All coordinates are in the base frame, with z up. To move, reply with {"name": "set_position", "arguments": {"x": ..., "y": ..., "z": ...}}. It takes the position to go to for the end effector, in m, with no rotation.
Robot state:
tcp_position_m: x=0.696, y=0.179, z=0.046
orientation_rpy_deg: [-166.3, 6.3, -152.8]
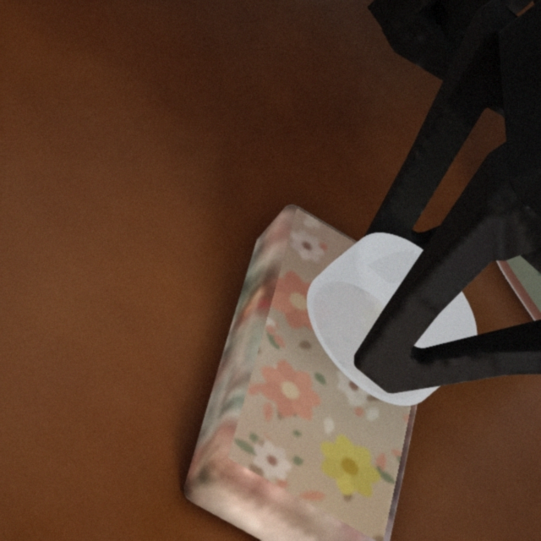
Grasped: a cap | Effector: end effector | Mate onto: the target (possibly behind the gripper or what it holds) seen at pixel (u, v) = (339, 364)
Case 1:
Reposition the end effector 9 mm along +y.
{"name": "set_position", "arguments": {"x": 0.696, "y": 0.188, "z": 0.046}}

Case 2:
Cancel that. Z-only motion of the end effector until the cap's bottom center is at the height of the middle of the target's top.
{"name": "set_position", "arguments": {"x": 0.696, "y": 0.179, "z": 0.027}}

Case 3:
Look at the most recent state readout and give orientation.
[-166.3, 6.3, -152.8]
